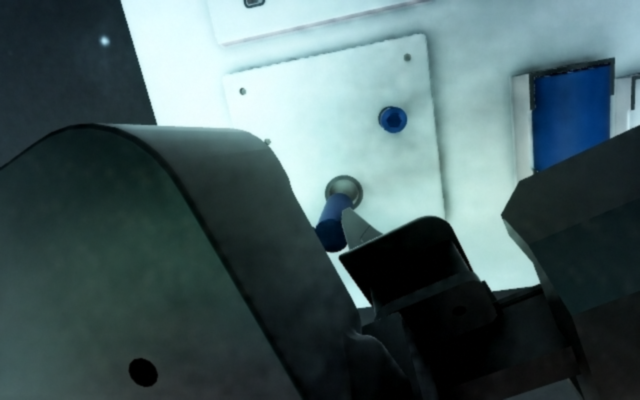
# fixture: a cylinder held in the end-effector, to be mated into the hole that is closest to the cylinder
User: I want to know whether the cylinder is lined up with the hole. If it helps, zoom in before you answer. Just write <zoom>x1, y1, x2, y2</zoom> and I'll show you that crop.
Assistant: <zoom>280, 160, 380, 260</zoom>
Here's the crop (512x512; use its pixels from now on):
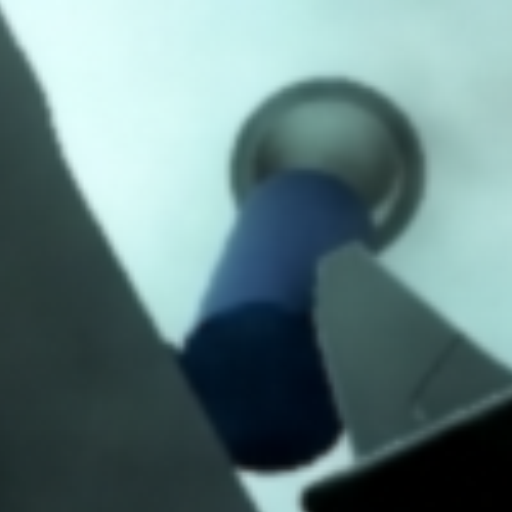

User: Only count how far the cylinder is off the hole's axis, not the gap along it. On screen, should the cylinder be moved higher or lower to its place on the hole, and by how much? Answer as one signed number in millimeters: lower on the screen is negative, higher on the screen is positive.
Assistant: +7 mm

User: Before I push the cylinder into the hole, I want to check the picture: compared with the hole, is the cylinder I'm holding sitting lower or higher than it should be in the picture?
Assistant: lower

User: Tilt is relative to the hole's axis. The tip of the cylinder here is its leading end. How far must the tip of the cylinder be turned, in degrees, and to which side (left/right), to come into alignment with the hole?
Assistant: 3 degrees, left

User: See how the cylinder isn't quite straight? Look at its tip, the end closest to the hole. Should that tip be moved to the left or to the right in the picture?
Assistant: Left
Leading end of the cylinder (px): x=304, y=237
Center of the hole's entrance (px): x=327, y=174
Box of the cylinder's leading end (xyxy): [233, 167, 376, 304]
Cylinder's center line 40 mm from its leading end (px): x=273, y=355
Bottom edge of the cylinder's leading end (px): x=303, y=304
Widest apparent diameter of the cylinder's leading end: 143 px
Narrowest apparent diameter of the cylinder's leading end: 136 px
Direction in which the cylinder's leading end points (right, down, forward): [0.12, -0.26, 0.96]
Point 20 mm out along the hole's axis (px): x=325, y=221

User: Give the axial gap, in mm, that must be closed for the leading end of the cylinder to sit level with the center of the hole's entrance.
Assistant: Can't tell exactly when looking along the axis: about 0 to 14 mm. A side view would settle it.
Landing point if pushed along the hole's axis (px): x=305, y=229
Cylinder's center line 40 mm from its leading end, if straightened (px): x=296, y=357
